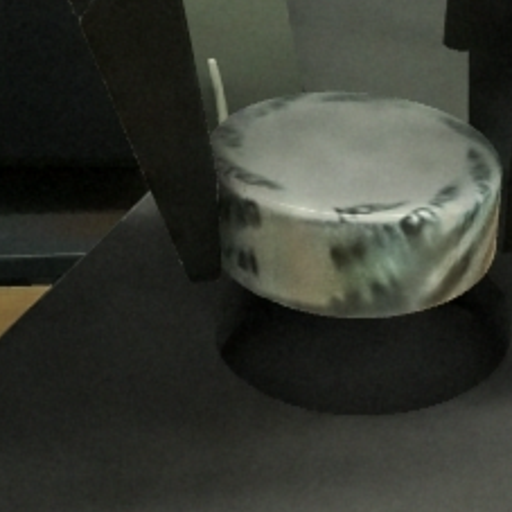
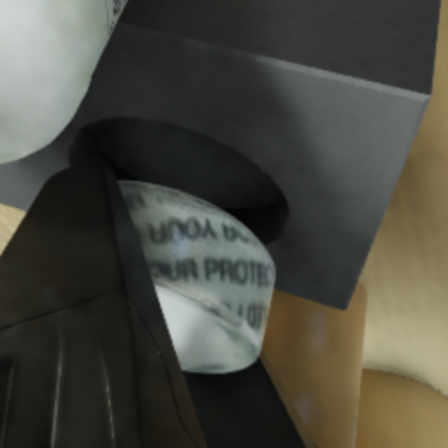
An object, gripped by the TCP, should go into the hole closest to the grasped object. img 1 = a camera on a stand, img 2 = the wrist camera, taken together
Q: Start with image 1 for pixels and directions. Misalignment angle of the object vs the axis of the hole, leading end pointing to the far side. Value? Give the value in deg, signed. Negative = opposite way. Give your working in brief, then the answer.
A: Leading end at x=357, y=248
10 mm back along its center line: x=359, y=186
If it were straight, that would be at x=358, y=187
The difference has a component of 1.3 px to the far side
At about 3.62 px/mm, that's 1.3 / 3.62 = 0.4 mm
Its tail end leans asin(0.4 / 10) = 2° that way, so its leading end points to the near side
Answer: -2
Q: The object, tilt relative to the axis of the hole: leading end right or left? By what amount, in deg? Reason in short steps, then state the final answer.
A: Leading end at x=357, y=248
10 mm back along its center line: x=359, y=186
If it were straight, that would be at x=358, y=187
The difference has a component of 1.1 px right
At about 7.44 px/mm, that's 1.1 / 7.44 = 0.1 mm
Its tail end leans asin(0.1 / 10) = 1° that way, so its leading end points left
Answer: 1° left
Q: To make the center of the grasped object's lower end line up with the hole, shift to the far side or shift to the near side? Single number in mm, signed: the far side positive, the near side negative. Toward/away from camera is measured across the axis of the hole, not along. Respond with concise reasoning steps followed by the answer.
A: Image 1: leading end at x=357, y=248, hole at x=367, y=314
Image 2: leading end at x=166, y=234, hole at x=174, y=189
Let g be the gap along the axis, d the offset away from image 1's camera, and s the offset to the right in image 1
s ≈ -1.8 mm
In image 1 it looks 9.5 mm out along the axis: 0.8 g + 0.61 d = 9.5
In image 2 it looks 1.2 mm across the axis (right is positive): 0.9 d + 0.43 s = 1.2
Solving: g = 10.2 mm, d = 2.2 mm
Answer: -2.2
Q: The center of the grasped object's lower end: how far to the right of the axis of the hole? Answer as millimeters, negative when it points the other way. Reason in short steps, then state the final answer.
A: Leading end at x=357, y=248, hole at x=367, y=314
Gap along the axis ≈ 10.3 mm
Pushed straight in, it lands at x=355, y=305
Its miss has a component of 12.1 px left
Scale that way ≈ 6.91 px/mm
Offset = 12.1 / 6.91 = 1.8 mm
Answer: -1.8
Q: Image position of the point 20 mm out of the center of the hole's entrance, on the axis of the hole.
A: x=371, y=198
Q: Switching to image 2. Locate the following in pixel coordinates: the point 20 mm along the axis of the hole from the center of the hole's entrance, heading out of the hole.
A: x=140, y=289
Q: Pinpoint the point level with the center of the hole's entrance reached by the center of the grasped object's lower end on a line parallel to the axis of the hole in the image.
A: x=182, y=185
